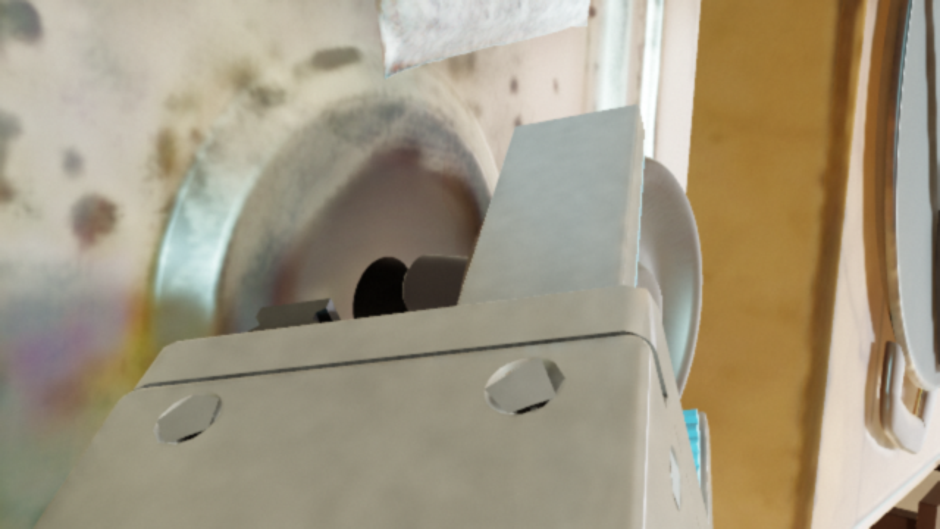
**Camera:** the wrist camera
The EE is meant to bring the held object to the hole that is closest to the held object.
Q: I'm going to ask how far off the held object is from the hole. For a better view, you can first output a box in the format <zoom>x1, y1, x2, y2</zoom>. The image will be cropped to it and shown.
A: <zoom>300, 140, 570, 410</zoom>
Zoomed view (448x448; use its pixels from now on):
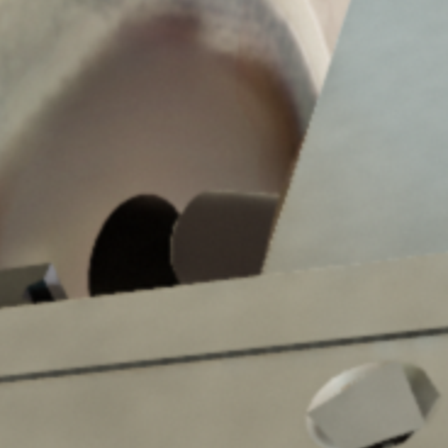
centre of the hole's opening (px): [141, 269]
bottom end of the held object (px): [203, 243]
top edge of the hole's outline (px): [154, 194]
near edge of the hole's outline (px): [89, 261]
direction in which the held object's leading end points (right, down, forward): [-0.79, -0.12, 0.60]
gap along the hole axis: 1.2 cm
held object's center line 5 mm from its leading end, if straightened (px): [232, 247]
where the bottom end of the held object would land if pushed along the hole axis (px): [137, 232]
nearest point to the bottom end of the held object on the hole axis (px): [206, 280]
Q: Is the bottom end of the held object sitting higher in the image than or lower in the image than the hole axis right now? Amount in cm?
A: 0.5 cm higher
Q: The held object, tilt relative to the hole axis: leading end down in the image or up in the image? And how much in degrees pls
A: 1° up
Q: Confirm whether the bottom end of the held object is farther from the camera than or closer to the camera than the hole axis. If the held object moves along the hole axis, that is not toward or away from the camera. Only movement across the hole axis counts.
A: closer
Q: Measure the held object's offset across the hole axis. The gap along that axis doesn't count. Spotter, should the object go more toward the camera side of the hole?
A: No
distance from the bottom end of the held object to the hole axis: 0.5 cm
